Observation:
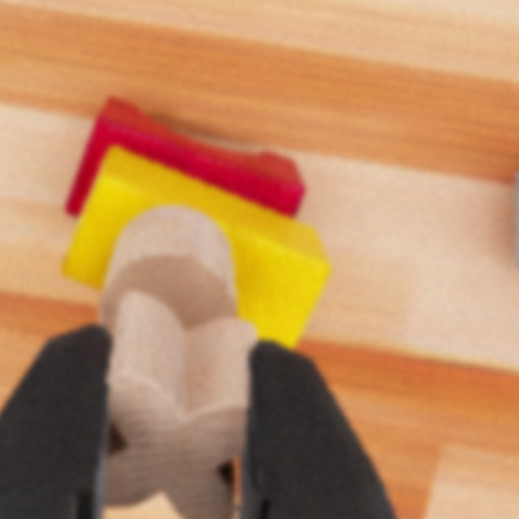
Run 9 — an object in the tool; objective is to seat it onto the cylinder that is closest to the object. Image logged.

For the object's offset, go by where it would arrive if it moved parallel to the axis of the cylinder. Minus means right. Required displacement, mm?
2.1 mm
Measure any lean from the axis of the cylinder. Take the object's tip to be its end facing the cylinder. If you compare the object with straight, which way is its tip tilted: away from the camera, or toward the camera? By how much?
Toward the camera, 5 degrees
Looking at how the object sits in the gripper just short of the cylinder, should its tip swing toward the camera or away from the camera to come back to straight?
Its tip should swing 5° away from the camera.
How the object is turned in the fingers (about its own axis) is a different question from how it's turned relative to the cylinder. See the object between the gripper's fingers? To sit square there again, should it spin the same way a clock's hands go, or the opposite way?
It should spin the opposite way to a clock's hands, by 10°.
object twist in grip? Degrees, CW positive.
+10°
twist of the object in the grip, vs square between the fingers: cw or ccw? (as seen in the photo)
cw
